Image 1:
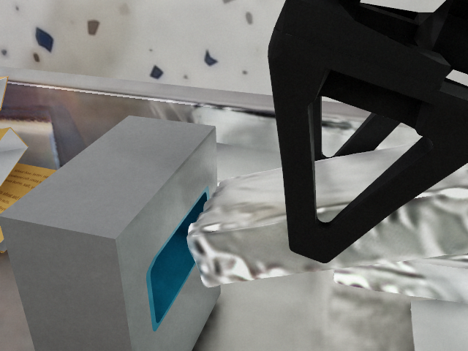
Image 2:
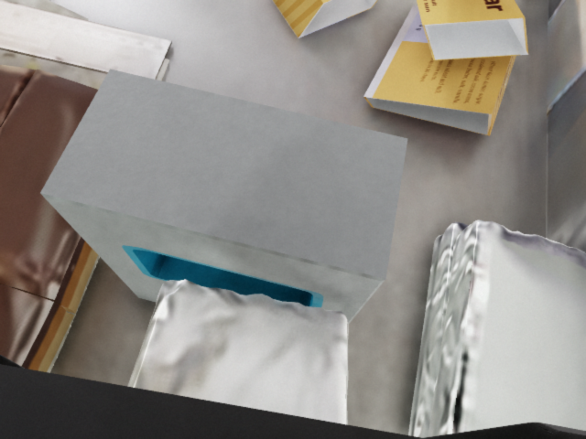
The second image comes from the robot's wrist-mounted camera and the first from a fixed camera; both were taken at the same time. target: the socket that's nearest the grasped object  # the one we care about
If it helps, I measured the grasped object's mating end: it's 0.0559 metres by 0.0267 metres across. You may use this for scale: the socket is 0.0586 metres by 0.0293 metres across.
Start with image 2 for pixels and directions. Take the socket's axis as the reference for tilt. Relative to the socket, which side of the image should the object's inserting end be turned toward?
Right
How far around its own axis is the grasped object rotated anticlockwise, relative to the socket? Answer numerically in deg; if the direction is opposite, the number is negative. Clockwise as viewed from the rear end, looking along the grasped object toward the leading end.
-6.3
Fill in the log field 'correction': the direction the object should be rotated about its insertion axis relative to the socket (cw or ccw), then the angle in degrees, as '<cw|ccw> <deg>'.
ccw 6.3
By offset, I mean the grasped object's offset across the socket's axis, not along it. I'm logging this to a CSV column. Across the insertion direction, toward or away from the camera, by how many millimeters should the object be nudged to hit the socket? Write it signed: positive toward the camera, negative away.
-7
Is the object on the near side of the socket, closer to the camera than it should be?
Yes
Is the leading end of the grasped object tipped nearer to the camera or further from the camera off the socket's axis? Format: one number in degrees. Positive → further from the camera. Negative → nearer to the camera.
18.2
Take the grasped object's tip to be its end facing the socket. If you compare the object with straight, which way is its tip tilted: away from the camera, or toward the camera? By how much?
Away from the camera, 18.2 degrees
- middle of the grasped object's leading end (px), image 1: (209, 229)
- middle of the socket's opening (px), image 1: (183, 252)
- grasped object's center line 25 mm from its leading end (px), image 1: (264, 220)
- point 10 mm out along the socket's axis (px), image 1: (205, 256)
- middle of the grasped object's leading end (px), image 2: (254, 310)
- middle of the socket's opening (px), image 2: (225, 284)
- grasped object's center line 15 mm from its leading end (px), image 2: (246, 355)
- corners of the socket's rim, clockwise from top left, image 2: (129, 246), (316, 293), (307, 316), (151, 276)
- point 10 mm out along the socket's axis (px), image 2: (216, 313)
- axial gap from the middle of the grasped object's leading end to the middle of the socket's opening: 7 mm
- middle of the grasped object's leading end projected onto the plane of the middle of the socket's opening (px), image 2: (260, 288)
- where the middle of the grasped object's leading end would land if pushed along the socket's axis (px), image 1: (193, 226)
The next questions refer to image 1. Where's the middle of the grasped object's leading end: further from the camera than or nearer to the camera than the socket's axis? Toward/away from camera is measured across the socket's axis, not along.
further
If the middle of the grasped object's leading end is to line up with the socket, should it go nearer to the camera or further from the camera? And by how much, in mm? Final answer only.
6 mm nearer
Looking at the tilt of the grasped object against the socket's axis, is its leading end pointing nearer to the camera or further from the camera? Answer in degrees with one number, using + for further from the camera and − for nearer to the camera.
6.0
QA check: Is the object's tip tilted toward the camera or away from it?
The tip is tilted 6.0° away from the camera.
